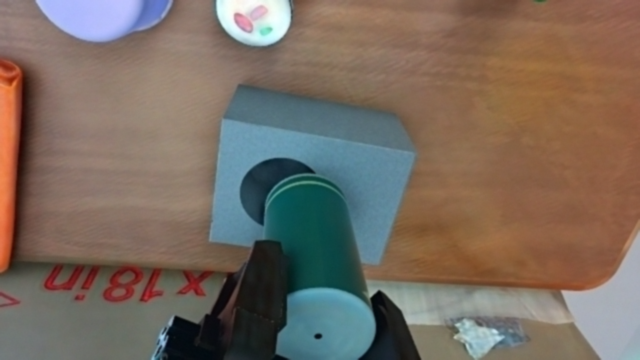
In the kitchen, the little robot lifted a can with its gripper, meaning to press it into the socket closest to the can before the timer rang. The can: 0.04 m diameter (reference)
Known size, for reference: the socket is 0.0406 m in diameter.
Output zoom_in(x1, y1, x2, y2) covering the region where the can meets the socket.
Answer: zoom_in(150, 90, 420, 360)
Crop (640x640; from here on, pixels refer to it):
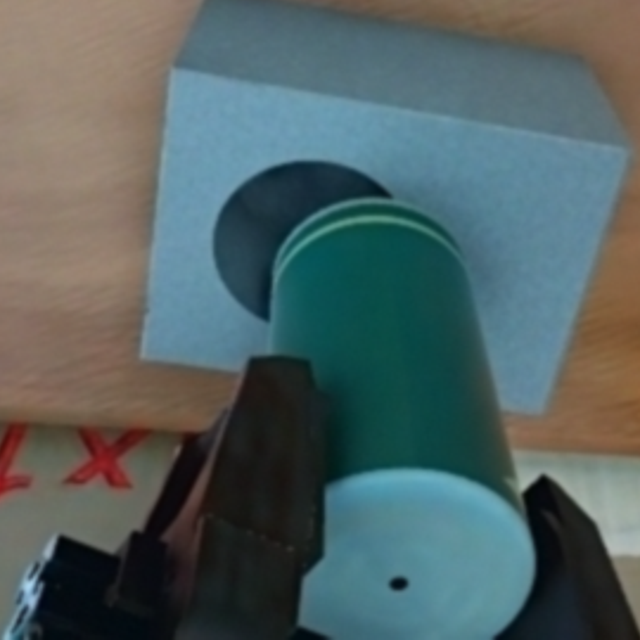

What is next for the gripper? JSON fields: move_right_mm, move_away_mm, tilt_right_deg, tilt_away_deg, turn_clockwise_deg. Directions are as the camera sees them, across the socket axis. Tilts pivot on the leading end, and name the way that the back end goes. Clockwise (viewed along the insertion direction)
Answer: {"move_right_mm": -12.1, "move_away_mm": -5.6, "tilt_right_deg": -2, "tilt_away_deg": -1, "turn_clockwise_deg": 0}
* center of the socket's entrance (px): (312, 250)
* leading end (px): (370, 281)
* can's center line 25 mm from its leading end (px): (377, 355)
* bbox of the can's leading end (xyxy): [272, 195, 467, 359]
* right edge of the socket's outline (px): (411, 253)
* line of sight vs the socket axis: 30.5 degrees
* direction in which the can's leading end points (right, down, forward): [-0.07, -0.49, 0.87]
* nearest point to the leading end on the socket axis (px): (312, 255)
